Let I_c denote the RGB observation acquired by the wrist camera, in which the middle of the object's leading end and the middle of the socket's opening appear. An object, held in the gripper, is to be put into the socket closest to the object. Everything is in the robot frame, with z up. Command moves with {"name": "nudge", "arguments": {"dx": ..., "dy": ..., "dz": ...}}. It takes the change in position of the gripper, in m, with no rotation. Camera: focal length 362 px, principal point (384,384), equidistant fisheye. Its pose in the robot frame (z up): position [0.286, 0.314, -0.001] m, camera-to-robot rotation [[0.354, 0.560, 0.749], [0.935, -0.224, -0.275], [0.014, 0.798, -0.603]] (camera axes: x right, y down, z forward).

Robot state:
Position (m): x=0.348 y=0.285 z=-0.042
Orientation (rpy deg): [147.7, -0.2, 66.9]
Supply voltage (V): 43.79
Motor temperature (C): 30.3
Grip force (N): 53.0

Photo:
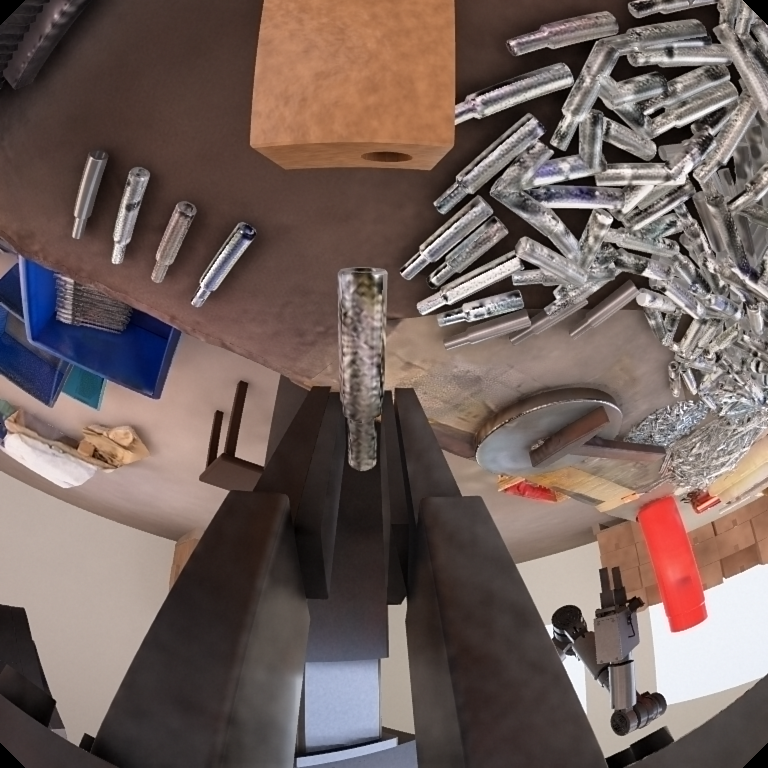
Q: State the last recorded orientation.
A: [147.7, -0.2, 66.9]
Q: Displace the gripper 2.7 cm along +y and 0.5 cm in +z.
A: {"name": "nudge", "arguments": {"dx": 0.000, "dy": 0.027, "dz": 0.005}}
